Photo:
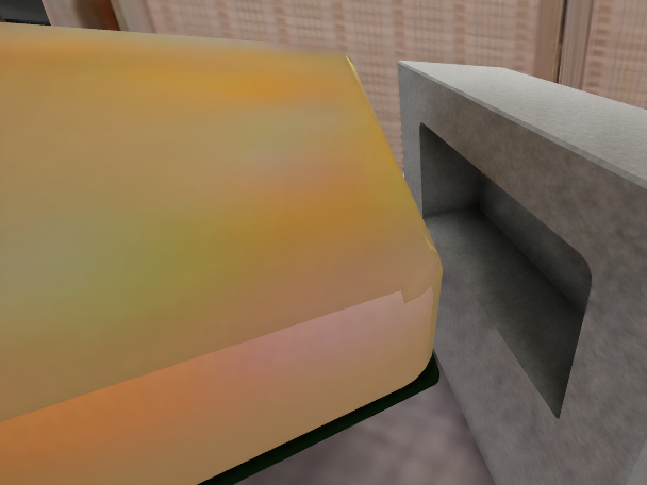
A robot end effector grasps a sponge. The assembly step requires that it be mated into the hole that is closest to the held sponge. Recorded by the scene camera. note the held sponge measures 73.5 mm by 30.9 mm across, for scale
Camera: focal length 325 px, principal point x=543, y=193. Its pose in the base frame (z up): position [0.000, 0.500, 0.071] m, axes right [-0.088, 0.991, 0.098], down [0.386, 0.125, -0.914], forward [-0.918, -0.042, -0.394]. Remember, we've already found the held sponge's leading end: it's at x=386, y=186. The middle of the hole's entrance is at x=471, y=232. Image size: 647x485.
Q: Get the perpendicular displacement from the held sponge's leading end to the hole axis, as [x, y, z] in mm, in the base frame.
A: [4.3, 3.7, -12.7]
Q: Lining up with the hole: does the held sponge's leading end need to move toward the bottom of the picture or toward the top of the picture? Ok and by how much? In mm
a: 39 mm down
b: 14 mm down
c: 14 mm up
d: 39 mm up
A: b
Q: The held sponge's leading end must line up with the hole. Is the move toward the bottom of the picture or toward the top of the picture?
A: Down
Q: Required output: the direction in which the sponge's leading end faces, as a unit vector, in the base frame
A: [-0.65, 0.76, 0.01]
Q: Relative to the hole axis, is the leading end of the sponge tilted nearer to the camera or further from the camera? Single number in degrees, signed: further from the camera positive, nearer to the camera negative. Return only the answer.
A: -1
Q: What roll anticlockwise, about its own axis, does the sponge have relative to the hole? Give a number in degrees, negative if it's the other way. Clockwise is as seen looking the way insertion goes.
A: -16
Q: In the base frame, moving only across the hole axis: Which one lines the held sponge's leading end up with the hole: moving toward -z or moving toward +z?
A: -z
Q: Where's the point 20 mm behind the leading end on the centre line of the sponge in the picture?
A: x=264, y=203
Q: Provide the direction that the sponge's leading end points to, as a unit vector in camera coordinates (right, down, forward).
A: [0.81, -0.16, 0.56]
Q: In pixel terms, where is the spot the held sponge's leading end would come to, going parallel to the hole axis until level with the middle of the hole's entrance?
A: x=461, y=176
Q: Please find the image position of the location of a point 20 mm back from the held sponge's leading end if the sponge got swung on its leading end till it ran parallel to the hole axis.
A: x=263, y=203
